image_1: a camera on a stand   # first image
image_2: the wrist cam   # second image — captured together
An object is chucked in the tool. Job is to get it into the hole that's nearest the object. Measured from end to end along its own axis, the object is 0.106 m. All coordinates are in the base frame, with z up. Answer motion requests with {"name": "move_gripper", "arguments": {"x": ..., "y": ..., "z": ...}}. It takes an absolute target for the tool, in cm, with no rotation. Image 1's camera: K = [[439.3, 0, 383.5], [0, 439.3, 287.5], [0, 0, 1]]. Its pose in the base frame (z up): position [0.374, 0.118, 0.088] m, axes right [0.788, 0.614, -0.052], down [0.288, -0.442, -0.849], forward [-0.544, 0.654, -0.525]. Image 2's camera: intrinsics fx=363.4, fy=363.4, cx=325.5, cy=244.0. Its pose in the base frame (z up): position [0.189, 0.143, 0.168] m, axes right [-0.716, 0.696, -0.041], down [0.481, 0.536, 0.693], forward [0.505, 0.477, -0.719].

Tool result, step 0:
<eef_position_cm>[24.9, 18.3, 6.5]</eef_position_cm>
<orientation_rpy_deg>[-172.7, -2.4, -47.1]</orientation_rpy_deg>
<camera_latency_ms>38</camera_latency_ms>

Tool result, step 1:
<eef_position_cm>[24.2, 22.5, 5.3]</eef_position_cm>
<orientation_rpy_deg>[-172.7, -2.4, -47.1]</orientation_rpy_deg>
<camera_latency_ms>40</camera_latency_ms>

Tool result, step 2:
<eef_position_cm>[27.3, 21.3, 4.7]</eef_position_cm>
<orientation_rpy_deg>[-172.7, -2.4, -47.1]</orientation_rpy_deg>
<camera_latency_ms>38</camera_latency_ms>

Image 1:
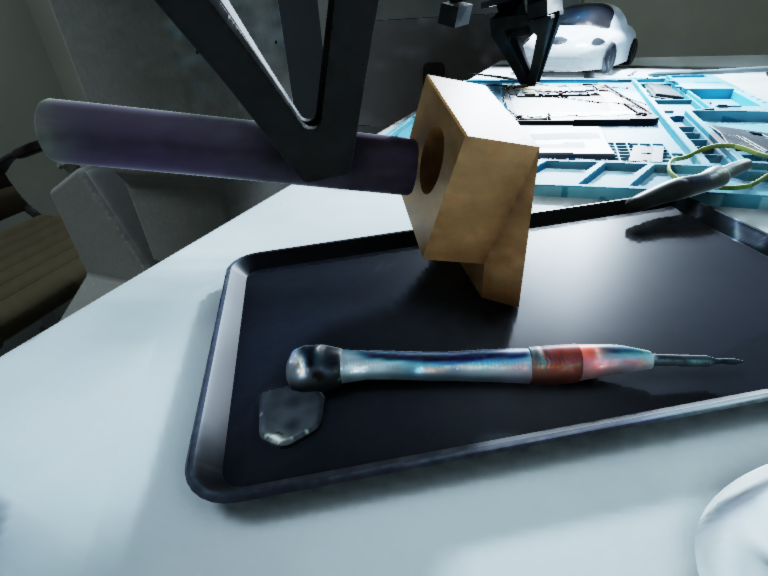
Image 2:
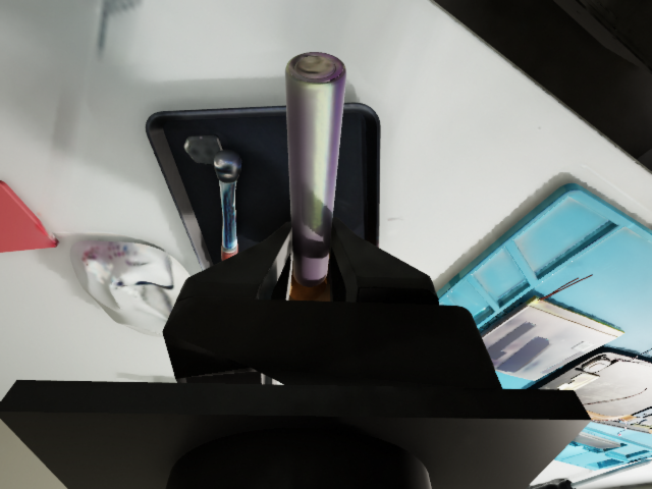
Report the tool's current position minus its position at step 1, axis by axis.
[3.1, -1.2, -0.6]
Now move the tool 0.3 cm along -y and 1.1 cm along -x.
{"name": "move_gripper", "arguments": {"x": 26.2, "y": 21.0, "z": 4.7}}
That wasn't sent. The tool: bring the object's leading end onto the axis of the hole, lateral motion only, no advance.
{"name": "move_gripper", "arguments": {"x": 27.5, "y": 21.2, "z": 5.0}}
